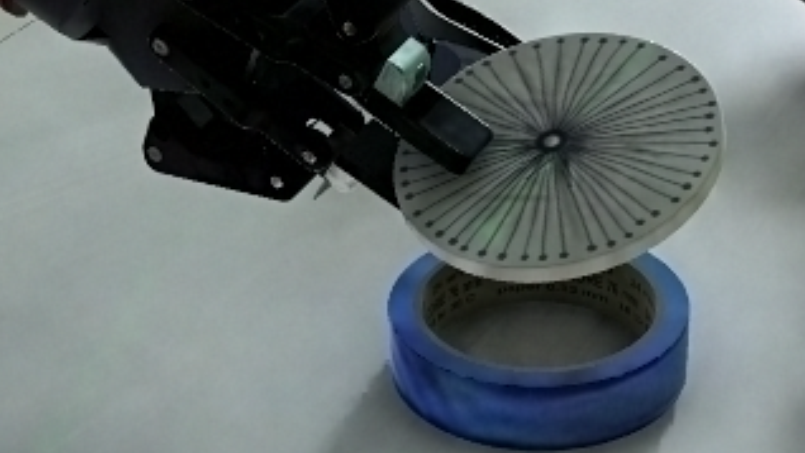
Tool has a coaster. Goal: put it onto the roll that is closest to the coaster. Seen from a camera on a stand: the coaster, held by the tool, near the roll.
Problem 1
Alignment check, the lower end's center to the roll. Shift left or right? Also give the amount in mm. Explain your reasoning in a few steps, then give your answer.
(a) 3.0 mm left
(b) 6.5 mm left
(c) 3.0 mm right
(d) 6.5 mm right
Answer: Lower end at [560, 161], roll at [538, 300]
Gap along the axis ≈ 45.2 mm
Pushed straight on, it lands at [558, 284]
Its miss has a component of 20.0 px right
Scale that way ≈ 3.1 px/mm
Offset = 20.0 / 3.1 = 6.5 mm
Answer: b
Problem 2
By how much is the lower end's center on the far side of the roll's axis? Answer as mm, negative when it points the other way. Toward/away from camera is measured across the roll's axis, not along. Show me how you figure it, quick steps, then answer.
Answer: Lower end at [560, 161], roll at [538, 300]
Gap along the axis ≈ 45.2 mm
Pushed straight on, it lands at [558, 284]
Its miss has a component of 16.6 px farther from the camera
Scale that way ≈ 1.66 px/mm
Offset = 16.6 / 1.66 = 10.0 mm
Answer: 10.0
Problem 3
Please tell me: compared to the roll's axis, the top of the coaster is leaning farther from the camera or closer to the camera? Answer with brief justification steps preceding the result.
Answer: If it were straight, the coaster would be seen about 62° from end-on
It's seen about 47° from end-on
Its top leans 62 - 47 = 15° closer to the camera, so its lower end points farther from the camera
Answer: closer
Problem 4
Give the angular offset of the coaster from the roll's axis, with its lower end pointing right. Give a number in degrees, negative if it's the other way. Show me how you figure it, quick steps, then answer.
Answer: Lower end at [560, 161]
10 mm back along its center line: [553, 137]
If it were straight, that would be at [560, 132]
The difference has a component of 6.4 px left
At about 3.26 px/mm, that's 6.4 / 3.26 = 2.0 mm
Its top leans asin(2.0 / 10) = 12° that way, so its lower end points right
Answer: 12
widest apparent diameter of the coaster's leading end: 332 px
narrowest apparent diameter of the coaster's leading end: 226 px
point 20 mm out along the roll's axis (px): [538, 247]
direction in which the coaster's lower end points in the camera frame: [0.23, 0.63, 0.74]
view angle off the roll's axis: 57 degrees
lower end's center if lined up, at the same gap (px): [538, 176]
